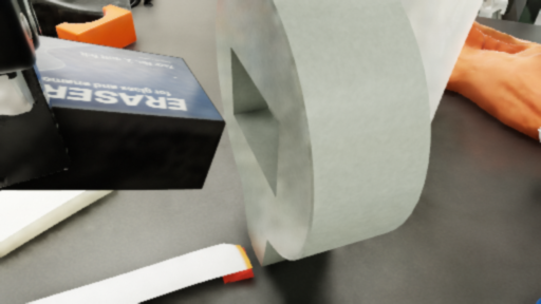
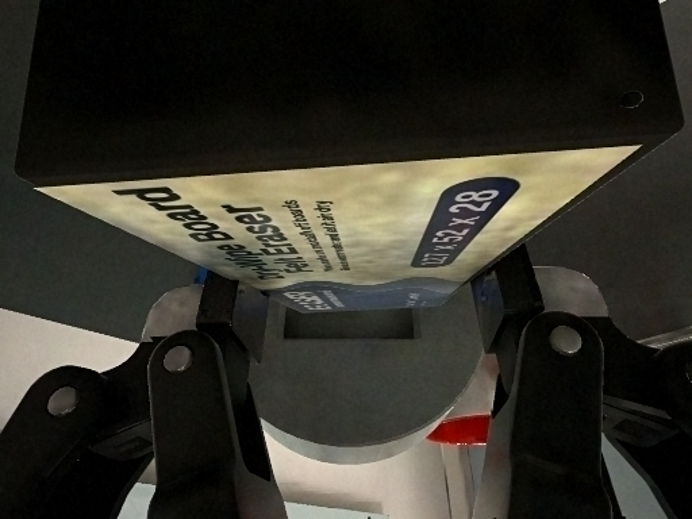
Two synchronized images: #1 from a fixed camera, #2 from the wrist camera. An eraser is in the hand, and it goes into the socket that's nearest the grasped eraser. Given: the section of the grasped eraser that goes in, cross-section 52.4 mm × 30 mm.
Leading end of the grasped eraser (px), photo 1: (192, 119)
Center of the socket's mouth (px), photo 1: (252, 117)
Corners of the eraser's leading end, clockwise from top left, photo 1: (183, 56), (227, 122), (203, 190), (166, 116)
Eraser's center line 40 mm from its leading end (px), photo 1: (83, 109)
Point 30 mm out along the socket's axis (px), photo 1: (176, 132)
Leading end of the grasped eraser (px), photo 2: (368, 270)
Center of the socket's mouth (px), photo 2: (349, 299)
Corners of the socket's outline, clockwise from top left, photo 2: (283, 263), (414, 264), (423, 339), (276, 338)
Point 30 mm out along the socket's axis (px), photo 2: (350, 259)
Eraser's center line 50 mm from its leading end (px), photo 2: (363, 234)
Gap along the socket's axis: 0.0226 m
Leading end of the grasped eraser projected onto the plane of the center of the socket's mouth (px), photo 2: (365, 299)
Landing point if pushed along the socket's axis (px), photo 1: (246, 108)

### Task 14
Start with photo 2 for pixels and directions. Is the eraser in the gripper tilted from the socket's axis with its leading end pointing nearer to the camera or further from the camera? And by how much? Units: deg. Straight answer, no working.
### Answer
Further, 22°

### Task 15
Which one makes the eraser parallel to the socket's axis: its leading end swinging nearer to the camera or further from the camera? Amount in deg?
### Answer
Nearer, 22°

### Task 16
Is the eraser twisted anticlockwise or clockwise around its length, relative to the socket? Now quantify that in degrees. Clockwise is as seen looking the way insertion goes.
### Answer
Anticlockwise, 2°

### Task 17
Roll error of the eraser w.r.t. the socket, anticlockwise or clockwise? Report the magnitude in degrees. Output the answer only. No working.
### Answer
Anticlockwise, 2°

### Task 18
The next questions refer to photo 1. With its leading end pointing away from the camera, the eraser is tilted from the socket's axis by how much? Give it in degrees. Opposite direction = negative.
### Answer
17

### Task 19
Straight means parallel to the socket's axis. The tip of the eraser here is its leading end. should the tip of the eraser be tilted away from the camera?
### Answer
no

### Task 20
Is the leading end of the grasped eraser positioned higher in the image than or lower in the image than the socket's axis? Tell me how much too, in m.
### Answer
Higher, 0.0040 m
